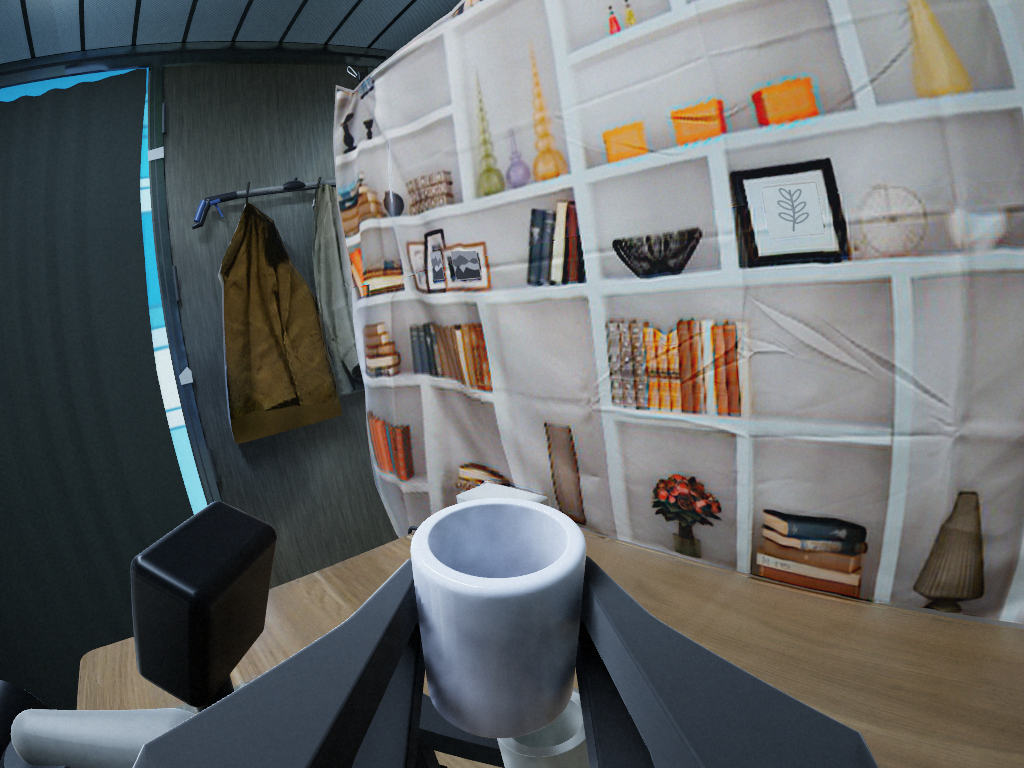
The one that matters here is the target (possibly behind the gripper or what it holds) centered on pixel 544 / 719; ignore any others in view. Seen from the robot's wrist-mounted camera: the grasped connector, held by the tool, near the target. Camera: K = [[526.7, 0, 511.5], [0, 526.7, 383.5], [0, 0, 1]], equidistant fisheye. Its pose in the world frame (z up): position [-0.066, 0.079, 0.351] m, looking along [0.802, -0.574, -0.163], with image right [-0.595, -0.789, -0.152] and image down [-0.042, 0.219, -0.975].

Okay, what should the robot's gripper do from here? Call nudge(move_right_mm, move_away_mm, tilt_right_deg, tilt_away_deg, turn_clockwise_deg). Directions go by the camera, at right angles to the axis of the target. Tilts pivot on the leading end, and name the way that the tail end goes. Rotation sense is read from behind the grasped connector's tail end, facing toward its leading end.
nudge(8.7, 4.0, -8, 7, 0)
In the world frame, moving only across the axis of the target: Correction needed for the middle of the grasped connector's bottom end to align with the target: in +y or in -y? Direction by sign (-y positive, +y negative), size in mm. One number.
9.5
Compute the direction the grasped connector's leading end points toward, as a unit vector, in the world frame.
[0.18, 0.05, -0.98]
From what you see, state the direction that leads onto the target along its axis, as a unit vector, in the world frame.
[0.00, 0.00, -1.00]
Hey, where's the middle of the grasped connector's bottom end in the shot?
(500, 684)
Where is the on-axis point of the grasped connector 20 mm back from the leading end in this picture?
(499, 623)
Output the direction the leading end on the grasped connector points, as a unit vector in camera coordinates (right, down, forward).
[0.00, 0.96, 0.27]
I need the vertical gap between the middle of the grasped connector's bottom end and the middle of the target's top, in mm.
19.0
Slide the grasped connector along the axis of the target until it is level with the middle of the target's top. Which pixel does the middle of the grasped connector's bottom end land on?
(513, 736)
